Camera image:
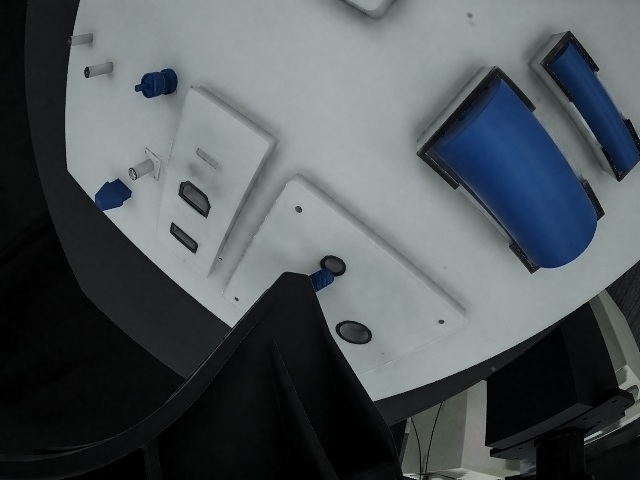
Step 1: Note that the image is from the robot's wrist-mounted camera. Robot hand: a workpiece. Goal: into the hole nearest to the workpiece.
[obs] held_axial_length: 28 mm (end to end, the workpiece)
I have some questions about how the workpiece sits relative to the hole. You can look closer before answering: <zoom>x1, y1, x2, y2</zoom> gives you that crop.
<zoom>280, 230, 380, 330</zoom>
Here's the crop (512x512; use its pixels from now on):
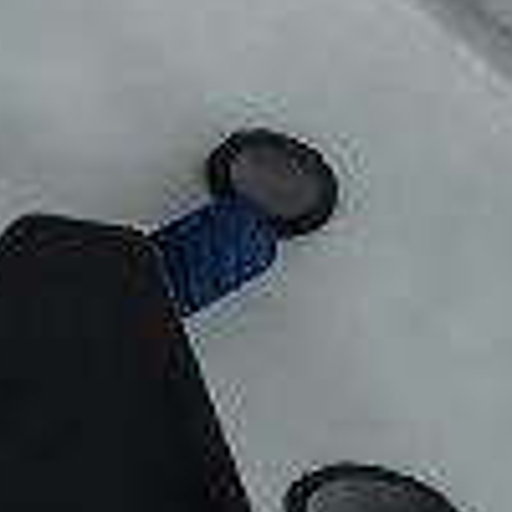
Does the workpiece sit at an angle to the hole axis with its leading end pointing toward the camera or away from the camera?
away
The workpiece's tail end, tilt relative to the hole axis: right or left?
left
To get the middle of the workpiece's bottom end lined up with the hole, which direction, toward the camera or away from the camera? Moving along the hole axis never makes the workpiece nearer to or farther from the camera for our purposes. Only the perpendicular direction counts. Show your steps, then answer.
Leading end at (241, 236), hole at (271, 185)
Gap along the axis ≈ 3.3 mm
Pushed straight in, it lands at (252, 214)
Its miss has a component of 34.3 px away from the camera
Scale that way ≈ 7.73 px/mm
Offset = 34.3 / 7.73 = 4.4 mm
Answer: toward
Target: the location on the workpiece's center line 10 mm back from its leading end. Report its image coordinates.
(173, 270)
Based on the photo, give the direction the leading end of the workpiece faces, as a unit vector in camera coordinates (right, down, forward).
[0.62, -0.20, 0.76]
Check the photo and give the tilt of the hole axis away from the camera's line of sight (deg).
43°
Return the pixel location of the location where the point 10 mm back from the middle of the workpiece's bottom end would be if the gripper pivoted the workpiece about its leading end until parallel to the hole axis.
(205, 307)
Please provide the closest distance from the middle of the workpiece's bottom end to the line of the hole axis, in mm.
4.5 mm
